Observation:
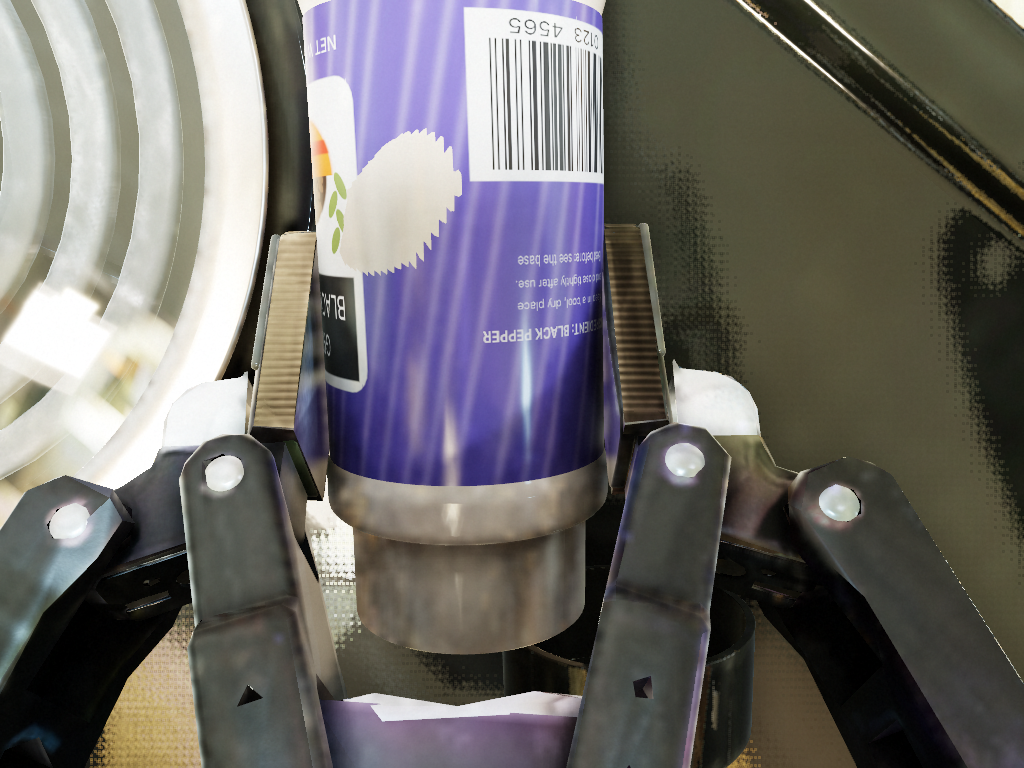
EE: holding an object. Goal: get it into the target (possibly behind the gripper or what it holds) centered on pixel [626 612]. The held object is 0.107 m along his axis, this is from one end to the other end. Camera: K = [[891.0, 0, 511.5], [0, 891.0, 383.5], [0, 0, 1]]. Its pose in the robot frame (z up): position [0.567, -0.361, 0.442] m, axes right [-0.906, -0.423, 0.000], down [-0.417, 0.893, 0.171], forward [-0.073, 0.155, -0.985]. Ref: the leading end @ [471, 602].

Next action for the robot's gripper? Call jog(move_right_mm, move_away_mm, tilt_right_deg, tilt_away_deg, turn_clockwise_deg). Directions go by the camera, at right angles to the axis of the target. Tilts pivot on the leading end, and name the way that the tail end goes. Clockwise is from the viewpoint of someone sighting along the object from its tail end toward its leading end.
jog(26.6, 7.1, -1, 0, 0)

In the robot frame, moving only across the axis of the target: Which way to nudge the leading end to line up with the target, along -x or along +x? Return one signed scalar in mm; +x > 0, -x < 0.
-23.9

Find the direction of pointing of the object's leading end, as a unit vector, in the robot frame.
[-0.44, 0.90, -0.01]

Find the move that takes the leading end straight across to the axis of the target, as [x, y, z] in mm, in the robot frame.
[-23.9, -12.1, -6.2]

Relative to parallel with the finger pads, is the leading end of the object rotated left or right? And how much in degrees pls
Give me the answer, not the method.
0°

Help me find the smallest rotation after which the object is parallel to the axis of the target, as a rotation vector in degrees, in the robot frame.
[0, 0, 1]

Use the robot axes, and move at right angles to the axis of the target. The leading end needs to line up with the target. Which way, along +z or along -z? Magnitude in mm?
6.2 mm -z

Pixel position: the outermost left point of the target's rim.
[509, 614]

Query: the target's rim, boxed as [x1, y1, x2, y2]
[512, 569, 746, 669]

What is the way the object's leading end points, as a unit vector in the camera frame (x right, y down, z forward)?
[0.02, 0.98, 0.18]

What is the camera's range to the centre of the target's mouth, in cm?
16.3 cm

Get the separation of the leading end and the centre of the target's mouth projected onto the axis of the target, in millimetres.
5.5

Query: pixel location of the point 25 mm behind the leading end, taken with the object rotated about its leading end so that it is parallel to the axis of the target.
[465, 458]

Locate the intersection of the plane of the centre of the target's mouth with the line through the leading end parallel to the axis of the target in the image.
[472, 632]

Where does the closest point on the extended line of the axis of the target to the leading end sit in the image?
[626, 583]
